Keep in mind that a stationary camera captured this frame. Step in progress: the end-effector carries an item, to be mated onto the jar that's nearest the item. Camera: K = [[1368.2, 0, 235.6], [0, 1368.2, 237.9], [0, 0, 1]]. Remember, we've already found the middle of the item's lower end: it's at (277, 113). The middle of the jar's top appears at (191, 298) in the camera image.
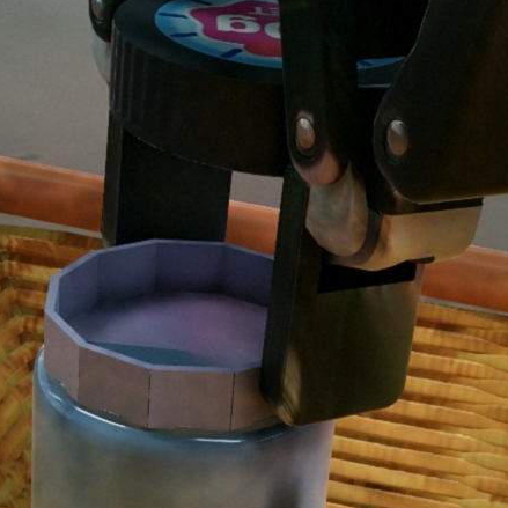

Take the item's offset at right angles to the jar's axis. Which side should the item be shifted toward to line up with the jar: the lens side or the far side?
the lens side
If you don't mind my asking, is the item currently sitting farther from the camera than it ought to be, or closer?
farther
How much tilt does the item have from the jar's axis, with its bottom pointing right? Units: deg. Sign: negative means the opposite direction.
-1
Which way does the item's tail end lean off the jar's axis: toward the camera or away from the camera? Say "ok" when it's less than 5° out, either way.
ok
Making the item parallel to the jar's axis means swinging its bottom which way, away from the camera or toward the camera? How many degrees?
toward, 1°
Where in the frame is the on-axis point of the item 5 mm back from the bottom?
(281, 82)
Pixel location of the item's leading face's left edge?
(109, 97)
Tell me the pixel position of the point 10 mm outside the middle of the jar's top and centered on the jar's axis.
(194, 240)
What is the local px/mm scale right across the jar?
6.4
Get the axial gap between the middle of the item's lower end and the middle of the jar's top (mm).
28.2 mm
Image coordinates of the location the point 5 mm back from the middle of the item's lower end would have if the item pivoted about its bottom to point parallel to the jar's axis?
(280, 81)
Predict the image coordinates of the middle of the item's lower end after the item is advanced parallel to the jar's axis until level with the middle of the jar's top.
(263, 277)
